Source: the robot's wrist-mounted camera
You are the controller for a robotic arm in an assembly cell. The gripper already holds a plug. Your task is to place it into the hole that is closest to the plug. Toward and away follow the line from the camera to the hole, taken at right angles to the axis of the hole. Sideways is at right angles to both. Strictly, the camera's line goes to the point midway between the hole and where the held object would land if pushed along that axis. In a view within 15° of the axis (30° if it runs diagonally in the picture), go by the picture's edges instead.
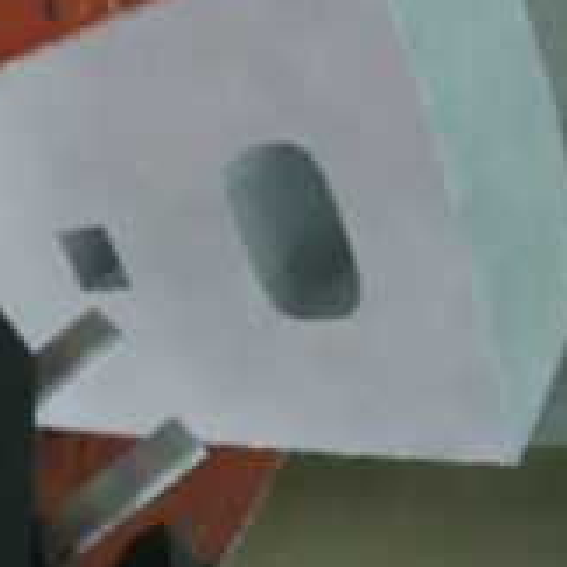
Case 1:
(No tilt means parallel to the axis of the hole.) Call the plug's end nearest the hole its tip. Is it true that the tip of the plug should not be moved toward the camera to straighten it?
Yes

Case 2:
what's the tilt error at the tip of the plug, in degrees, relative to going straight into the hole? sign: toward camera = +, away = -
+32°

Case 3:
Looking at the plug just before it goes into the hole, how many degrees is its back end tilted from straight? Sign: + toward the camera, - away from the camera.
-32°

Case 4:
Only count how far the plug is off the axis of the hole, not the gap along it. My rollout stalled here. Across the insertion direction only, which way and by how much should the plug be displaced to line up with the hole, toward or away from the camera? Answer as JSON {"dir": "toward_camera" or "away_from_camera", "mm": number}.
{"dir": "away_from_camera", "mm": 5.9}
